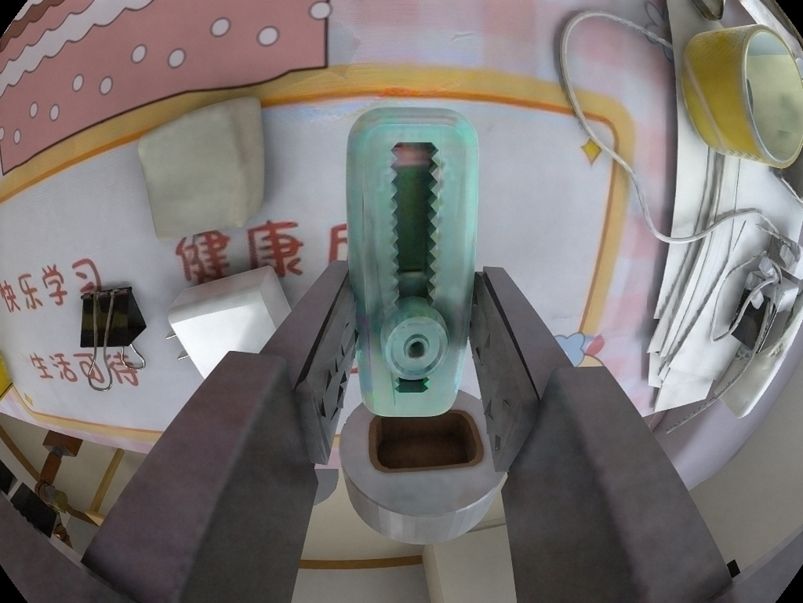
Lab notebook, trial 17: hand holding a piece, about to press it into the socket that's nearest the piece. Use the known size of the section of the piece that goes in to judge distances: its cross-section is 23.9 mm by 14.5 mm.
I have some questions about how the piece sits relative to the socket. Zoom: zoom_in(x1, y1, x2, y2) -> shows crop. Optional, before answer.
zoom_in(170, 20, 670, 520)
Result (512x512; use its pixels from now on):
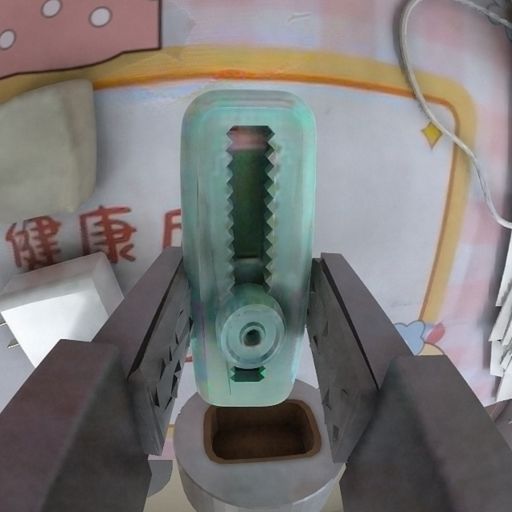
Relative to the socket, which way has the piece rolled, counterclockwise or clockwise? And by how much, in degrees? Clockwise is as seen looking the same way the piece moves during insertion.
clockwise, 2°
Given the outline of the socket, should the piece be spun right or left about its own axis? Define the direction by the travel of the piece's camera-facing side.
right
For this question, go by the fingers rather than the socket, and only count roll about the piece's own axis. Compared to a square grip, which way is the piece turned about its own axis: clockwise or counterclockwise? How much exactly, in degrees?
counterclockwise, 5°
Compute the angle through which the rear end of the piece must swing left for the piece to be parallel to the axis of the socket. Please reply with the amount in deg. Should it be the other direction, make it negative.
0
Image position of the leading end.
(244, 394)
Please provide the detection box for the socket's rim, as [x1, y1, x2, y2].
[210, 402, 314, 459]
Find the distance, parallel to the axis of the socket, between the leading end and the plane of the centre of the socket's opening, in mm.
15 mm
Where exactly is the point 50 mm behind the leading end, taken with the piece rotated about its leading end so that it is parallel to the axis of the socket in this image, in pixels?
(249, 196)
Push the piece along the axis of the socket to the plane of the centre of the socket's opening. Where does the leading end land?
(243, 429)
